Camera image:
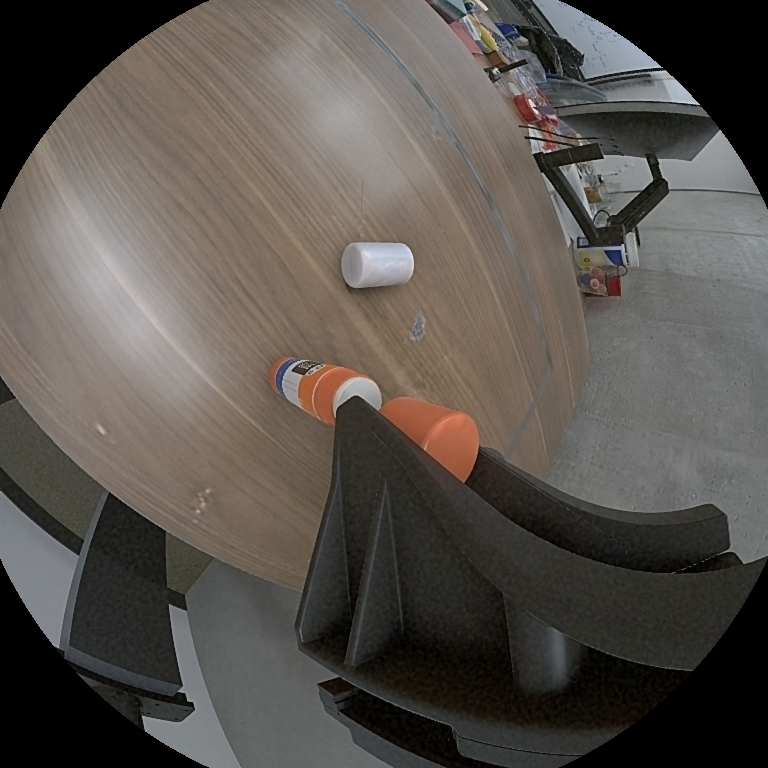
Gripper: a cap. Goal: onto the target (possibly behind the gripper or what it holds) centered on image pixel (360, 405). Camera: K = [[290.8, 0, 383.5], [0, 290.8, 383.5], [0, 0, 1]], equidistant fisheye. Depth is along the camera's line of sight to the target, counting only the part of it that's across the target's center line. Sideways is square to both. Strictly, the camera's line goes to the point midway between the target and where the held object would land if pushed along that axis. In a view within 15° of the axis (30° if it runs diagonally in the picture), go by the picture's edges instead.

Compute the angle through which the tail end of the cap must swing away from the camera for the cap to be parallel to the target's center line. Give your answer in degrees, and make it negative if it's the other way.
0
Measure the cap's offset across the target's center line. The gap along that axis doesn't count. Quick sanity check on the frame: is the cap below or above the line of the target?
Below
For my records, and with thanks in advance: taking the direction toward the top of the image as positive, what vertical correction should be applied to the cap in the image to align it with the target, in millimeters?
+5 mm
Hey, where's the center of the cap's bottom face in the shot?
(398, 436)
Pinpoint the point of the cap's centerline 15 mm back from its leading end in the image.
(430, 449)
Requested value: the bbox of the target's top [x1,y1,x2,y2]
[335, 377, 383, 431]
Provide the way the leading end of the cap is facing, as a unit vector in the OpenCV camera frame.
[-0.59, -0.15, 0.79]
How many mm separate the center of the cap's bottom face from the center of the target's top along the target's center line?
26 mm
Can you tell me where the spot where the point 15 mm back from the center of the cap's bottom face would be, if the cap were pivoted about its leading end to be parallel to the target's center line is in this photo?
(430, 449)
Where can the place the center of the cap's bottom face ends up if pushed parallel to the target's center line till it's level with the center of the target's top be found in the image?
(358, 417)
